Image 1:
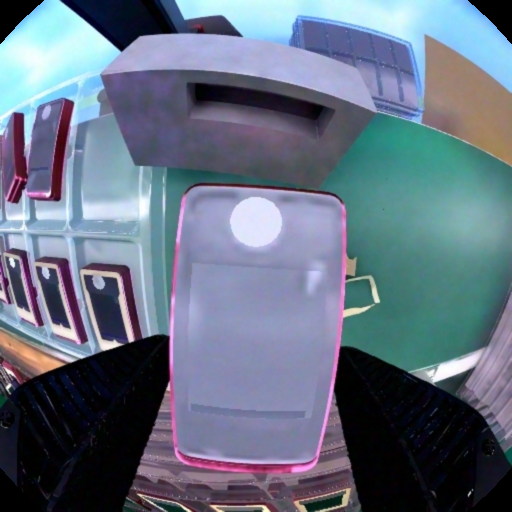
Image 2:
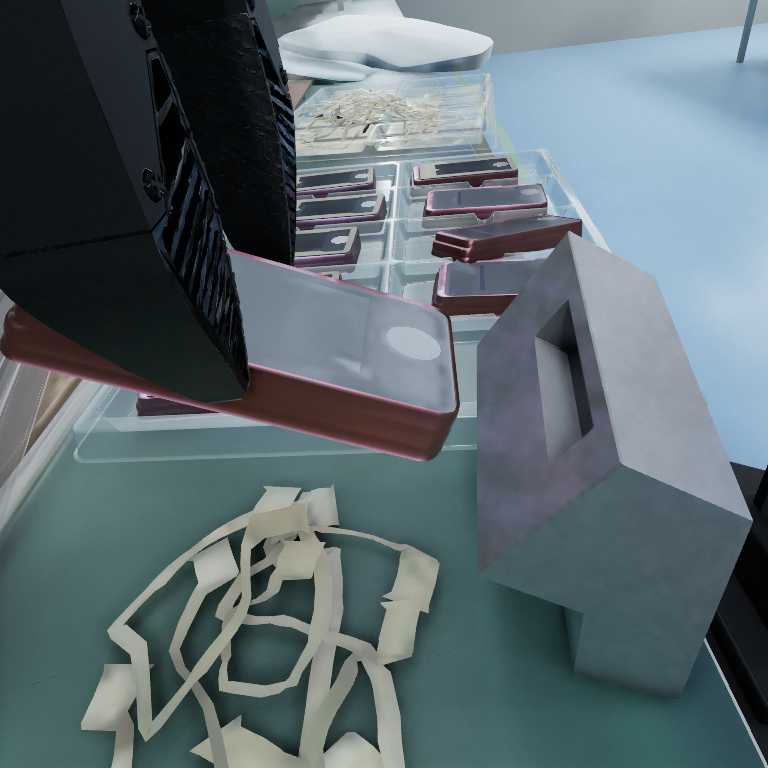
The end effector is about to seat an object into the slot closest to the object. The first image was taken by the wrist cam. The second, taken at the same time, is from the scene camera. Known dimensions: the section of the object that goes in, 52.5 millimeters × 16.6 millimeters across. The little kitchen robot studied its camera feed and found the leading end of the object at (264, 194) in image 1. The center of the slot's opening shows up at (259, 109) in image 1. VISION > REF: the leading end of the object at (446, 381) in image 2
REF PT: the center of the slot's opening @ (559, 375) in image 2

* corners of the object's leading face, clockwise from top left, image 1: (189, 181), (340, 192), (325, 207), (200, 199)
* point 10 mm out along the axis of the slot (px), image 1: (257, 126)
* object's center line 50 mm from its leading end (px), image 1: (254, 343)
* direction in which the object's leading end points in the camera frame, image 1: [0.07, -0.99, 0.11]
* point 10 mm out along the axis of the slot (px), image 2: (529, 361)
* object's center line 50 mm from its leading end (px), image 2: (268, 334)
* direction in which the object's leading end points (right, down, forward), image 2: [0.96, 0.25, 0.13]
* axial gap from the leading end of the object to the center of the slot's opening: 28.6 mm
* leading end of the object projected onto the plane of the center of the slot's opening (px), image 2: (533, 419)
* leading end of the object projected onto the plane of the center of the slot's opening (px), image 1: (268, 136)

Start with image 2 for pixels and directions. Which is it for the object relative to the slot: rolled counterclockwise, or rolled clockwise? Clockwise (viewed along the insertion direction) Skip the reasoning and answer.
counterclockwise

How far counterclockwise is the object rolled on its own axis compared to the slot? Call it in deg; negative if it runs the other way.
9

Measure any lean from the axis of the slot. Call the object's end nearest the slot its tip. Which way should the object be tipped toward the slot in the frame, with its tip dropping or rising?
dropping

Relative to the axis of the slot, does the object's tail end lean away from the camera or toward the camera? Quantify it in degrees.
away, 4°

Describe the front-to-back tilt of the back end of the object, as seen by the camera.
Leaning away from the camera

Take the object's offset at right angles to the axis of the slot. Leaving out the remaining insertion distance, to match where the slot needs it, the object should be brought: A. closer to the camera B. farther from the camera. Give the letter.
A

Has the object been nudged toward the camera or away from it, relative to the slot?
Away from it
